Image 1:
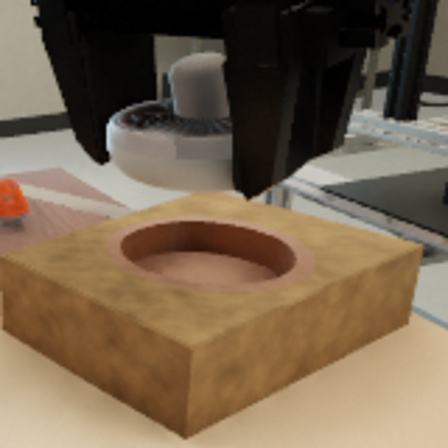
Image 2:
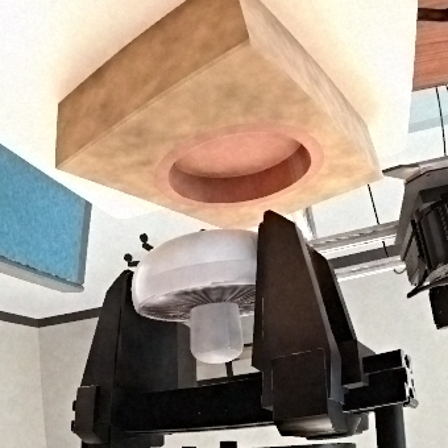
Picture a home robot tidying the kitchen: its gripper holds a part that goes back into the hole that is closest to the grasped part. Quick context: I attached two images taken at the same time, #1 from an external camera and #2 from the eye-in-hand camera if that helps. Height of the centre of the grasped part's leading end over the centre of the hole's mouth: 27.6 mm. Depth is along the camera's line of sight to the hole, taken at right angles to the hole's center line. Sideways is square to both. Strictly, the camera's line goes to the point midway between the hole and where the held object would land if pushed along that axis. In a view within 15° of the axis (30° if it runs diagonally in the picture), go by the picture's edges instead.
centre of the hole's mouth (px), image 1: (204, 249)
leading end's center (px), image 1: (197, 175)
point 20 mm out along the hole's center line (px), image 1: (210, 186)
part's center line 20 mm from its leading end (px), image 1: (201, 103)
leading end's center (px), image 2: (210, 248)
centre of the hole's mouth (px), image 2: (240, 172)
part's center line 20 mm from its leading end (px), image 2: (218, 315)
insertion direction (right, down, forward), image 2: [-0.12, -0.94, 0.31]
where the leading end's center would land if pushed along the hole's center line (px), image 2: (199, 166)
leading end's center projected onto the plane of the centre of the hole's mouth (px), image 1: (190, 268)
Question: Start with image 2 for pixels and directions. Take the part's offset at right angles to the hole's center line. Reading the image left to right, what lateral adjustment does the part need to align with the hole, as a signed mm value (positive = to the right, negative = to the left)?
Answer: +12.8 mm
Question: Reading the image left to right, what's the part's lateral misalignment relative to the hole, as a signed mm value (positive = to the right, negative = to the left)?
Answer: -12.8 mm
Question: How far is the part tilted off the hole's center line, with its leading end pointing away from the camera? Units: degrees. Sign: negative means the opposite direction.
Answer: 1
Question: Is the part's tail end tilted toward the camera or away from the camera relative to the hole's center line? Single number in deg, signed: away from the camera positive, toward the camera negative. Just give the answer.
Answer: -1
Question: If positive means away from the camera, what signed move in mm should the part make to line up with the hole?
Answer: +8.4 mm
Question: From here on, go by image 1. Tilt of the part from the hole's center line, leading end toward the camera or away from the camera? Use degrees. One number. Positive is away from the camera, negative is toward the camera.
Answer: 1
